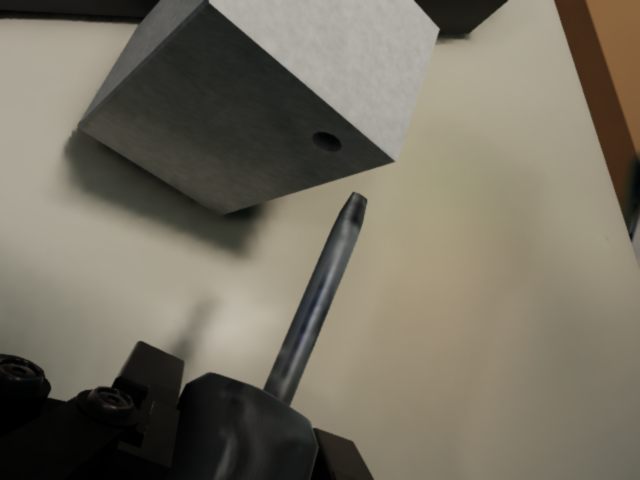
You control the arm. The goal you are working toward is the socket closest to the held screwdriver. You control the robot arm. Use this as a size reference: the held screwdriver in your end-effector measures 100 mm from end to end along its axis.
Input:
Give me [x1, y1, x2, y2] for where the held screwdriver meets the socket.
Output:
[240, 110, 540, 410]
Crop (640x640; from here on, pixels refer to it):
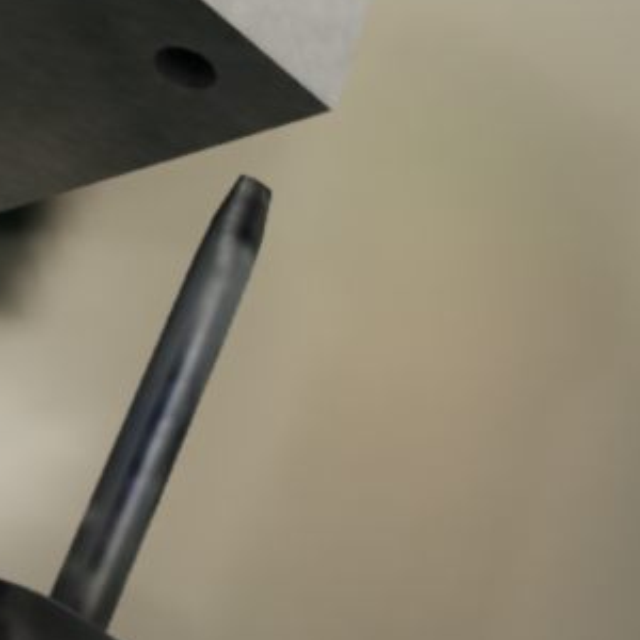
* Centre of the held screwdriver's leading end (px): (256, 184)
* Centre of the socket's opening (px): (185, 68)
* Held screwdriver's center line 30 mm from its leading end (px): (123, 497)
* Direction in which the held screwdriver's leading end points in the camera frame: [0.38, -0.85, 0.38]
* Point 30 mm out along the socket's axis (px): (76, 351)
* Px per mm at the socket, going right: 10.6
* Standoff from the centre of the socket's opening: 11.2 mm
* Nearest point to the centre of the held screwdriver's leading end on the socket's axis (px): (147, 166)
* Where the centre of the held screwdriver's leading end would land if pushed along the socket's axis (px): (291, 81)
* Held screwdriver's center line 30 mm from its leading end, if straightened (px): (146, 506)
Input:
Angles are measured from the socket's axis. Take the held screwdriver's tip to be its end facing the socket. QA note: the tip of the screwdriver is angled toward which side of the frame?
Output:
Right
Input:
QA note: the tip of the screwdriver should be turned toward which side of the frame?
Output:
Left
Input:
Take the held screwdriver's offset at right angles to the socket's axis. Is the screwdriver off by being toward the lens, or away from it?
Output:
Toward the lens, 4.0 mm.
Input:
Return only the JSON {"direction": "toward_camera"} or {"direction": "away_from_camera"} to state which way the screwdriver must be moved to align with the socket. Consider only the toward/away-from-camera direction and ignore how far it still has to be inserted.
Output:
{"direction": "away_from_camera"}
